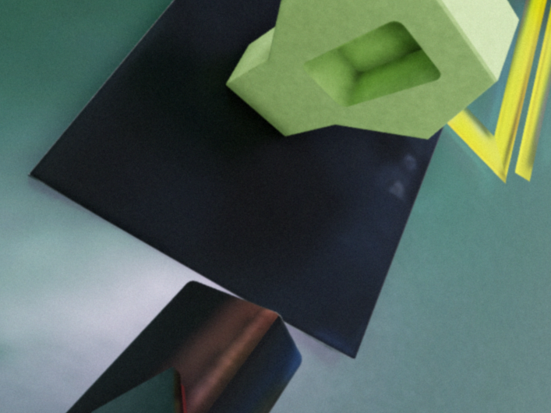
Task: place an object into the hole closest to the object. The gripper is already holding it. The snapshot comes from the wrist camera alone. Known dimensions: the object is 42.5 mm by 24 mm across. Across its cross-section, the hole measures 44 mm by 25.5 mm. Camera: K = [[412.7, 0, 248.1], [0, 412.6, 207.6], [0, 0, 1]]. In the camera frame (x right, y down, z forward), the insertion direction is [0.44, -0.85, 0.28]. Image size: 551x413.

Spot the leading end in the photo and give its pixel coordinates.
(245, 315)
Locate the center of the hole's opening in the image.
(365, 70)
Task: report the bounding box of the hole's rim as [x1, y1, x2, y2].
[299, 17, 444, 108]
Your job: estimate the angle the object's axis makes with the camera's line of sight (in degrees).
71
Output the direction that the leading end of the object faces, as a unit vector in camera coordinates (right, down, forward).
[0.60, -0.63, 0.50]
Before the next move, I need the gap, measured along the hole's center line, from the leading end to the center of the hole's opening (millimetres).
89
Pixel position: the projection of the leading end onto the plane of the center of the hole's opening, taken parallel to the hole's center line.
(345, 103)
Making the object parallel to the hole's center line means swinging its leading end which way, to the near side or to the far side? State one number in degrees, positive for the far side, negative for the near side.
-16
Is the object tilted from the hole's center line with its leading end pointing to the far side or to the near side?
far side
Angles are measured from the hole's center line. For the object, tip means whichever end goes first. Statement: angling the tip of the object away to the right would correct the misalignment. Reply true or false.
false
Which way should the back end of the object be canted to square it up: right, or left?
It should be canted right.
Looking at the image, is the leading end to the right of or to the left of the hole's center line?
left
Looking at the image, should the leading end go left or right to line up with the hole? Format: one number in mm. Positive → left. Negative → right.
-1
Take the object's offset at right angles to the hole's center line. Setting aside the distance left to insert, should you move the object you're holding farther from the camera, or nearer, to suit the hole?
Nearer
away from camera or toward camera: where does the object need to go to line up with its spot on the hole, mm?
toward camera, 21 mm
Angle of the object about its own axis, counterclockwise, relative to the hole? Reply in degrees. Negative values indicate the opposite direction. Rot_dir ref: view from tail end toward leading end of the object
-16
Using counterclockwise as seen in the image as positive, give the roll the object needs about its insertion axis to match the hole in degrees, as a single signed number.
16
